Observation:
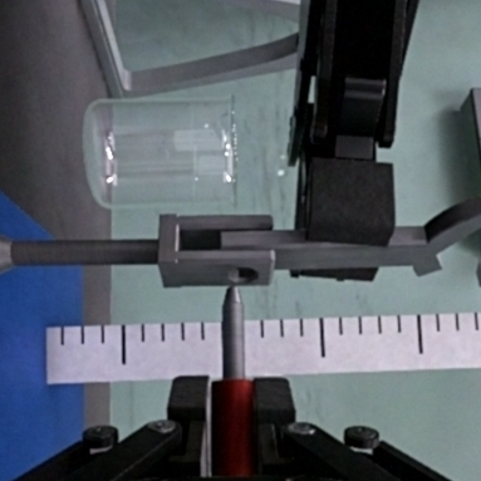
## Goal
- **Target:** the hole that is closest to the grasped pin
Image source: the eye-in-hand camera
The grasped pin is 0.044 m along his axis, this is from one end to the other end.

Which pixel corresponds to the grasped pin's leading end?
[232, 287]

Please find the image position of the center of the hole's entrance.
[243, 274]

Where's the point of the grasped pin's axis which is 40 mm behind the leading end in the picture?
[234, 468]

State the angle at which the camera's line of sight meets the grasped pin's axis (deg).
71 degrees

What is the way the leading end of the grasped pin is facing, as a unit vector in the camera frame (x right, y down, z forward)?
[-0.02, -0.97, 0.24]

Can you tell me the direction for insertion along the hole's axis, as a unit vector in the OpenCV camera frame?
[-0.02, -0.91, 0.40]

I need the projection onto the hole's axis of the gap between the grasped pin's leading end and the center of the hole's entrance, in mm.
3.3 mm

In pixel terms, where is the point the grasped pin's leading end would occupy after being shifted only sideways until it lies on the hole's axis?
[243, 287]

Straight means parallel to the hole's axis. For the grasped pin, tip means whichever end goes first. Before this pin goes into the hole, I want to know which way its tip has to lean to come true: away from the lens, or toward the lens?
Away from the lens

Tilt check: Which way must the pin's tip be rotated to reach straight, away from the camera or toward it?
The tip must be rotated 10° away from the camera.

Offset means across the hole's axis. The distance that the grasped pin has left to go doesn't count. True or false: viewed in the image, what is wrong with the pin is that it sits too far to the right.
False

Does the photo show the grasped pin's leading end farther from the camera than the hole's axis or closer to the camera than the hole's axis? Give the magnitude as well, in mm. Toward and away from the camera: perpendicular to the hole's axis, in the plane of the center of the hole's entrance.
closer, 0.1 mm
